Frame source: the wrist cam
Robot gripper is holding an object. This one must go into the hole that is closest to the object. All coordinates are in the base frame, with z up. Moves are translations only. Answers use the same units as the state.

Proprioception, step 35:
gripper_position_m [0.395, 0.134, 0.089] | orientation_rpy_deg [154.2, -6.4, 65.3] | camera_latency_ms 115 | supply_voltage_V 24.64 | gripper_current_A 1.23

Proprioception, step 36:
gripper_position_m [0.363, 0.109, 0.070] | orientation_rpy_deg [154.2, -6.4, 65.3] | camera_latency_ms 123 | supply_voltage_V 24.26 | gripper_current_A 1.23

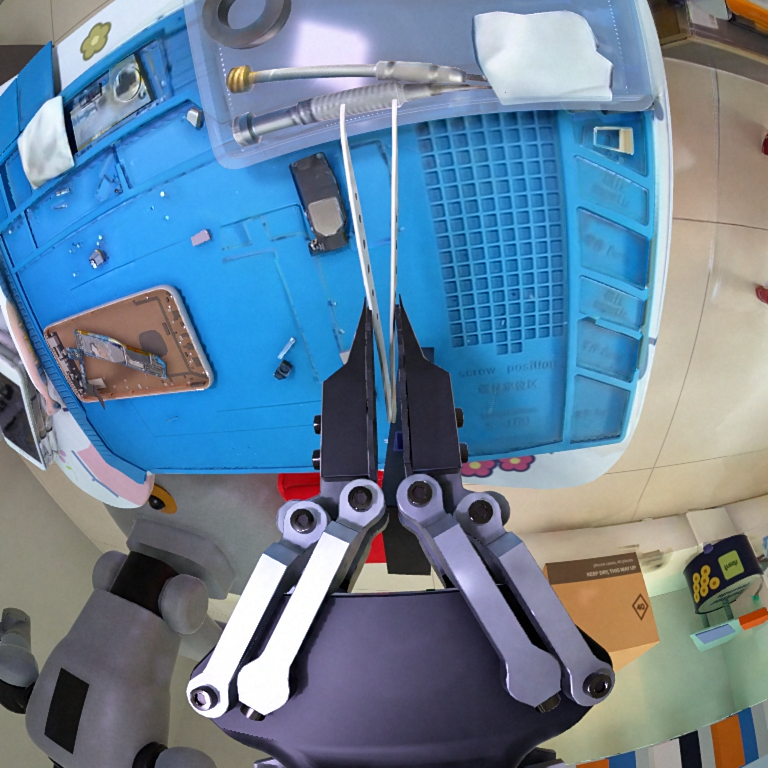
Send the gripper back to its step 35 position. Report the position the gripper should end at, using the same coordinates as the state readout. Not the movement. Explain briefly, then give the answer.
Now at [0.363, 0.109, 0.070]
Move by [0.032, 0.025, 0.019]
x: 0.363 + 0.032 = 0.395
y: 0.109 + 0.025 = 0.134
z: 0.070 + 0.019 = 0.089
Answer: [0.395, 0.134, 0.089]
